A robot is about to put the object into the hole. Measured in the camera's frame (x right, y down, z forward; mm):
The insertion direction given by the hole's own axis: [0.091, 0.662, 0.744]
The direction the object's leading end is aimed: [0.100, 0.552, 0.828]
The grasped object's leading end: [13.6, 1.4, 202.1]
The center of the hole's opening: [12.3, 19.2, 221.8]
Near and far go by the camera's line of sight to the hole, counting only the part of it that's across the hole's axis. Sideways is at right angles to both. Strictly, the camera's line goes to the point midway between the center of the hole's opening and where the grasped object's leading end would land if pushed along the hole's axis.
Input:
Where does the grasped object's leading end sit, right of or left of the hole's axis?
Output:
right
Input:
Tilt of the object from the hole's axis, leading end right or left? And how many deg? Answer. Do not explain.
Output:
right, 1°
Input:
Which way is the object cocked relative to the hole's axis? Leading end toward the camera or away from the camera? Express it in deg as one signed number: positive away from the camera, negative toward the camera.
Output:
+8
